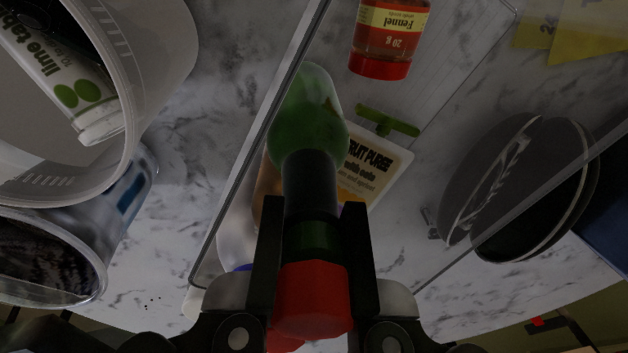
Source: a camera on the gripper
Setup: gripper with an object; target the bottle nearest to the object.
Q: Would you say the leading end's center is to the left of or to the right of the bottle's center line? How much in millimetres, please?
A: Left, 0.6 mm
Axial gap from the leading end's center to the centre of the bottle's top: 4.4 mm

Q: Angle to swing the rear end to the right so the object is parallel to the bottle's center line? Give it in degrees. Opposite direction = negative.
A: 1.9

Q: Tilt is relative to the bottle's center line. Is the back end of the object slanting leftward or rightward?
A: It slants leftward.
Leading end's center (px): (312, 278)
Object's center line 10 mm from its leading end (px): (312, 311)

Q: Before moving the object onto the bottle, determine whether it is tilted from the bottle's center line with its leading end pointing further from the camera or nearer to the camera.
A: Nearer

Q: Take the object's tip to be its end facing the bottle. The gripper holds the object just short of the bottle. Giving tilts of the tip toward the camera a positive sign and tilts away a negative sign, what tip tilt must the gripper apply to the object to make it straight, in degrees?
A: -7.6°
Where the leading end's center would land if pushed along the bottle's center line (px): (311, 267)
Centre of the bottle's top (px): (313, 267)
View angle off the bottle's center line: 53.7°
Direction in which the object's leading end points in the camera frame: [-0.01, -0.68, 0.73]
